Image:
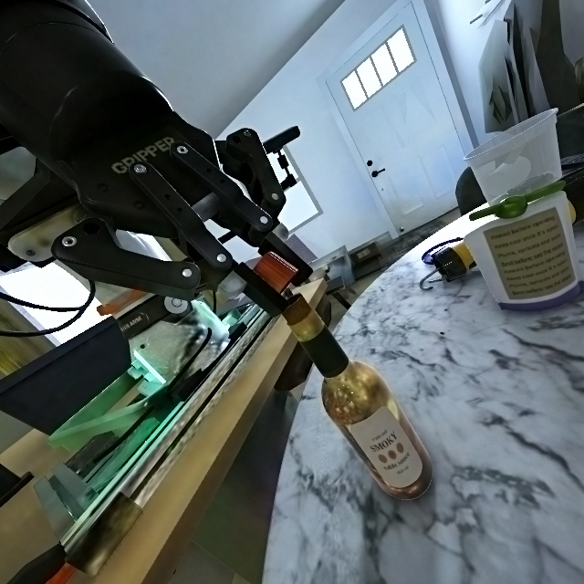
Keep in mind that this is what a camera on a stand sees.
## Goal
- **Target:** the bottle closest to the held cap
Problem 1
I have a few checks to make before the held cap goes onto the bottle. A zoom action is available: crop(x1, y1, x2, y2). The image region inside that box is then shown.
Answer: crop(240, 220, 340, 320)
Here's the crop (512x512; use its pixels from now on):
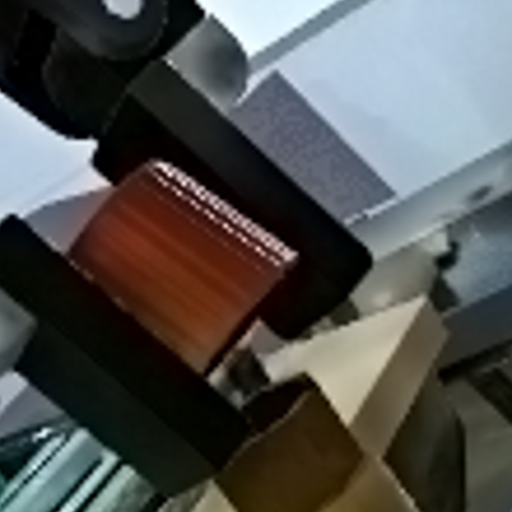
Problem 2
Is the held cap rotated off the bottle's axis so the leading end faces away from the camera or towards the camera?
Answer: towards
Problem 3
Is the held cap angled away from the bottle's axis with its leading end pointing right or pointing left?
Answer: right
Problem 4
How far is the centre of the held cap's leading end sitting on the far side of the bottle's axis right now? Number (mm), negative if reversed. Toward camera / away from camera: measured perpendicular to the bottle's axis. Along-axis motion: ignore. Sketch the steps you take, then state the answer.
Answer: Leading end at x=240, y=332, bottle at x=253, y=416
Gap along the axis ≈ 11.0 mm
Pushed straight on, it lands at x=288, y=404
Its miss has a component of 9.1 px towards the camera
Scale that way ≈ 2.29 px/mm
Offset = 9.1 / 2.29 = 4.0 mm
Answer: -4.0
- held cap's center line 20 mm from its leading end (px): x=112, y=229
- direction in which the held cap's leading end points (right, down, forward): [0.78, 0.63, -0.03]
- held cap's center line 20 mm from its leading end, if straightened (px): x=146, y=194
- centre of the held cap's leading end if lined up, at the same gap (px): x=205, y=347
